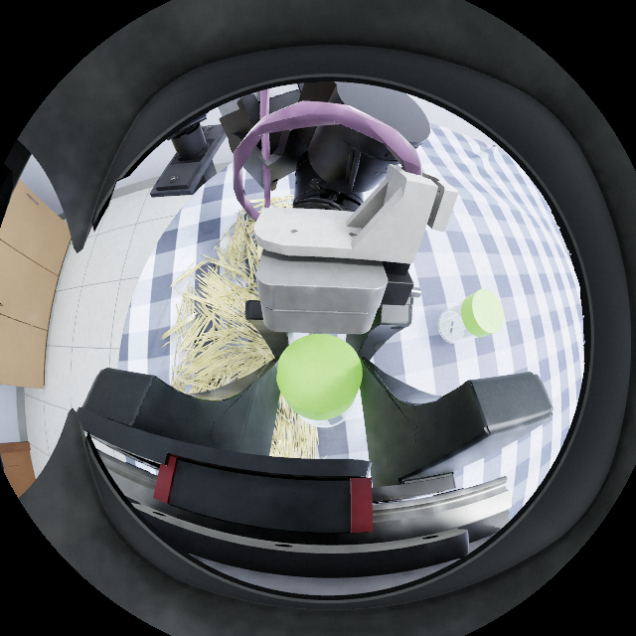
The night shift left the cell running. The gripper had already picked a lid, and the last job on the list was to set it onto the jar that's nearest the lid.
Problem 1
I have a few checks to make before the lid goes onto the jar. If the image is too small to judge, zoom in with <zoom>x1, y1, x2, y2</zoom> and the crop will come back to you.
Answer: <zoom>250, 300, 420, 470</zoom>
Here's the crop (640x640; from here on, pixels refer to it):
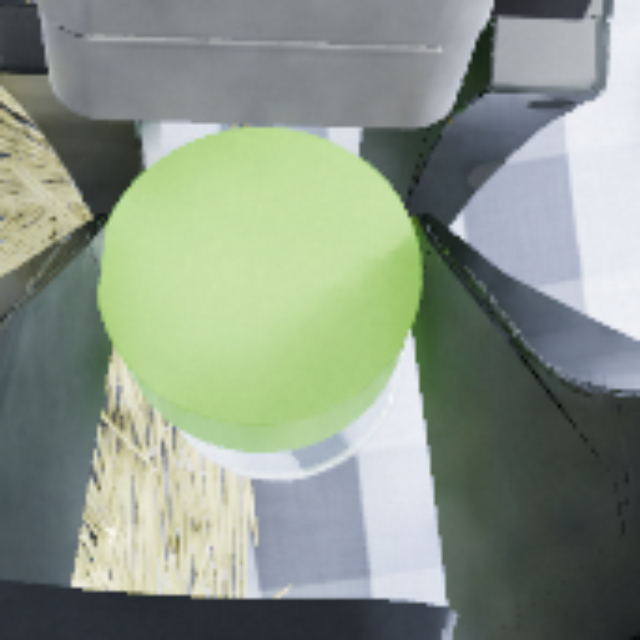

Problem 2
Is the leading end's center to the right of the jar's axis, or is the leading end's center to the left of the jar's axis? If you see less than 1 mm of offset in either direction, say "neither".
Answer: Left

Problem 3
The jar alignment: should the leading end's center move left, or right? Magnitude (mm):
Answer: Right, 4.4 mm

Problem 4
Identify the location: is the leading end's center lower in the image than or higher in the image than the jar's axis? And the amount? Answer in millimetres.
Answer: Higher, 8.7 mm

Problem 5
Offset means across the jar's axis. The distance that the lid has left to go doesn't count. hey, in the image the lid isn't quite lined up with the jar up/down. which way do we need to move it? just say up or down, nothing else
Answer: down

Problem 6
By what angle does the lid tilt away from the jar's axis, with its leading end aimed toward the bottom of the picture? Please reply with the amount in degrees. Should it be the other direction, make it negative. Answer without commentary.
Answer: 21

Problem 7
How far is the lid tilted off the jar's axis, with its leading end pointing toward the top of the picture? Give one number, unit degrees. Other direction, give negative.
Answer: -21

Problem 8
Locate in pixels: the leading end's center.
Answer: [262, 313]

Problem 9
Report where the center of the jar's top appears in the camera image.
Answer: [281, 359]

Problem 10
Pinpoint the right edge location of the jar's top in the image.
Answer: [405, 356]

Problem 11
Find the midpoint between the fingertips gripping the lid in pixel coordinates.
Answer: [260, 206]

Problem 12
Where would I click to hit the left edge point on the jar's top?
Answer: [154, 359]

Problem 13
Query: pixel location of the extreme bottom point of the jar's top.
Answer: [281, 482]

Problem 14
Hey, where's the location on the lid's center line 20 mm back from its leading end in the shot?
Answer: [258, 268]

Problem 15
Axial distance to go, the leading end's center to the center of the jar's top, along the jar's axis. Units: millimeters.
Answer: Unclear from nearly end-on: probably 0 to 18 mm. A look from the side would help.

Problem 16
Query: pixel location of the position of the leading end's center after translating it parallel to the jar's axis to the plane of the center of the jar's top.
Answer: [258, 312]

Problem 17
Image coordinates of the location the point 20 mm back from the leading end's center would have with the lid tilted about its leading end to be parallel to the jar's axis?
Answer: [272, 315]
